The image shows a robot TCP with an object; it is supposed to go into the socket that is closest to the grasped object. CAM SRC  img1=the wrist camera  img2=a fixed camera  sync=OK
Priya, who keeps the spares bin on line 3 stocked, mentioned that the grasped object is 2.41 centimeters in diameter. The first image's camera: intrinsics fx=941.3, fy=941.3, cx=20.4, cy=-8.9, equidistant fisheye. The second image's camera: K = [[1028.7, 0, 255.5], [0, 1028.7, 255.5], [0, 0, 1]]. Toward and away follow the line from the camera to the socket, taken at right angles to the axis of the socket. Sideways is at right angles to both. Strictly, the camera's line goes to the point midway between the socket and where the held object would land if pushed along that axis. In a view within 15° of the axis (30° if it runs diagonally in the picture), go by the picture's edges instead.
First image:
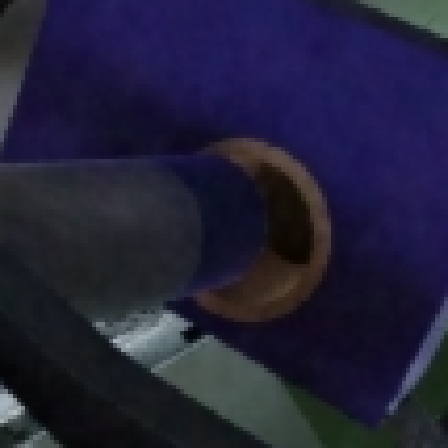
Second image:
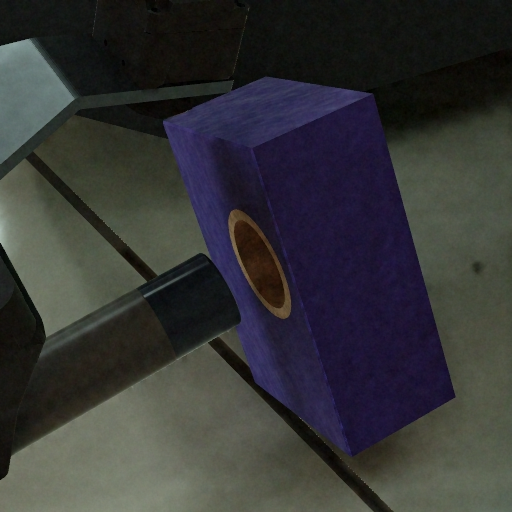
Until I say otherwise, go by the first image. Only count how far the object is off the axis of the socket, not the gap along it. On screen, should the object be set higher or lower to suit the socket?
lower
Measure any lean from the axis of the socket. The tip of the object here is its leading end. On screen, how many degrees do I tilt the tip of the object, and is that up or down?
5°, up
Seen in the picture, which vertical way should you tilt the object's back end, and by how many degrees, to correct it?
Down, 5°
